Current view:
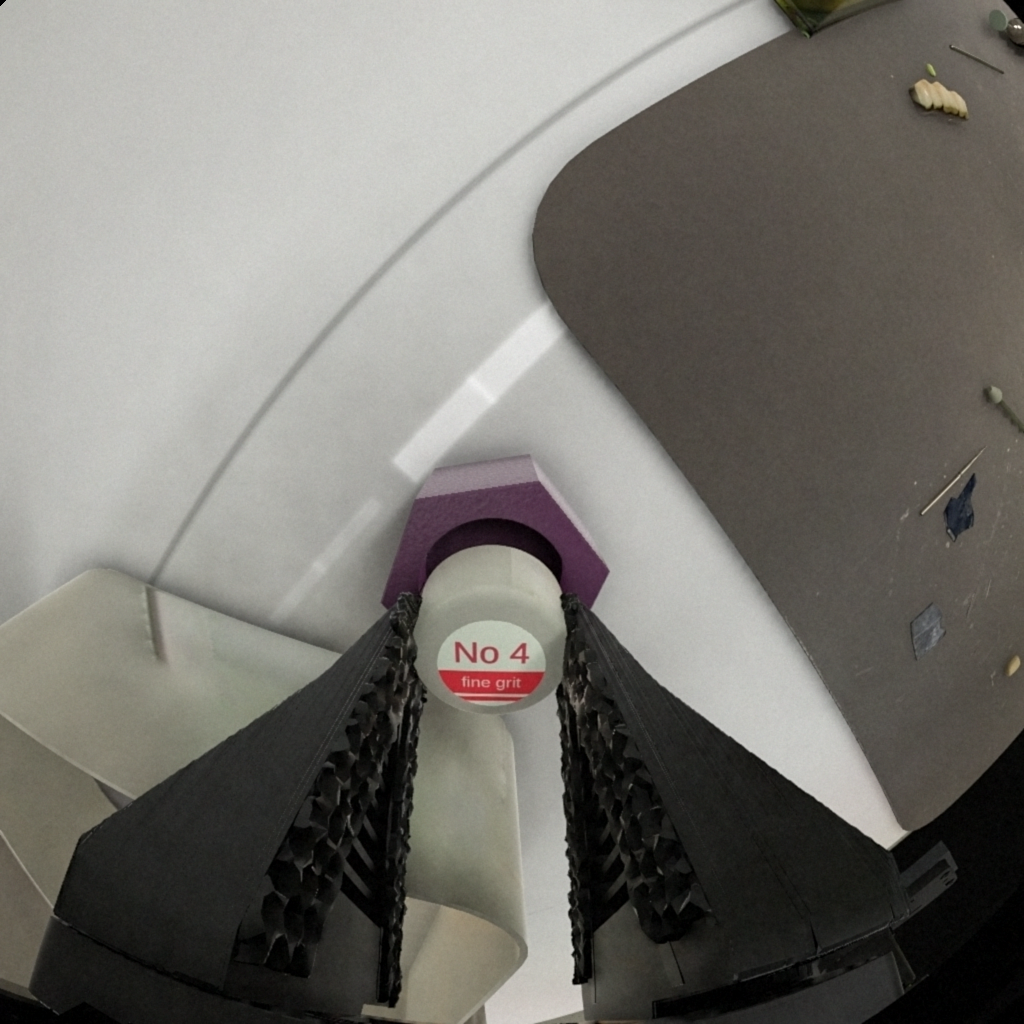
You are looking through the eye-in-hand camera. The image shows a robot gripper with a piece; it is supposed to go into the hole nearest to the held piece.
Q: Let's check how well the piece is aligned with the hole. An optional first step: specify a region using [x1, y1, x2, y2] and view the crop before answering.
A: [380, 450, 680, 750]
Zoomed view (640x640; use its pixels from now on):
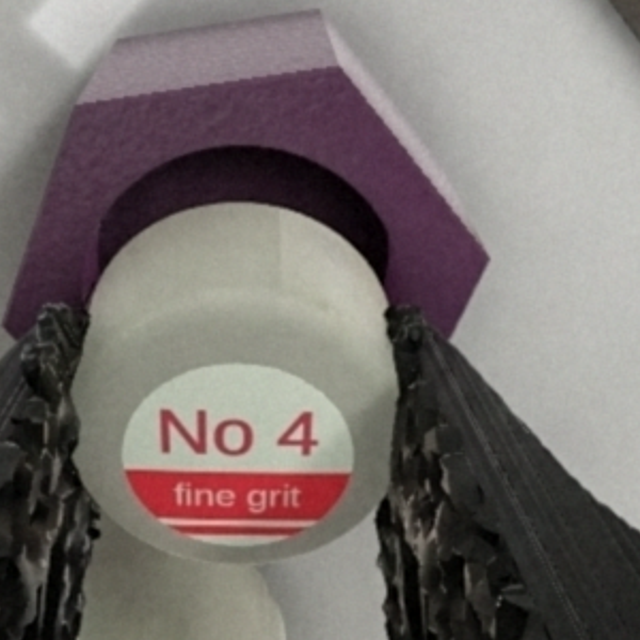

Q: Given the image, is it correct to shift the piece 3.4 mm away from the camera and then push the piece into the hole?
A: No. That move goes the wrong way. Tilt the piece's back end 3.7 deg toward the camera, pivoting on its leading end. Shift the piece 3.4 mm toward the camera. Then guide it straight in.
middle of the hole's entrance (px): [241, 298]
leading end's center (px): [239, 340]
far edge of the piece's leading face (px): [236, 460]
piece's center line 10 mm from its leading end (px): [237, 396]
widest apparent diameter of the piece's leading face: 302 px
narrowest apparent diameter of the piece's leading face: 257 px
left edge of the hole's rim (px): [82, 292]
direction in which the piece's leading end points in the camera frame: [-0.02, -0.34, 0.94]
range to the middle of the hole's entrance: 10.7 cm
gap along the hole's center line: 2.6 mm
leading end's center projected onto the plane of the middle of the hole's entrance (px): [239, 328]
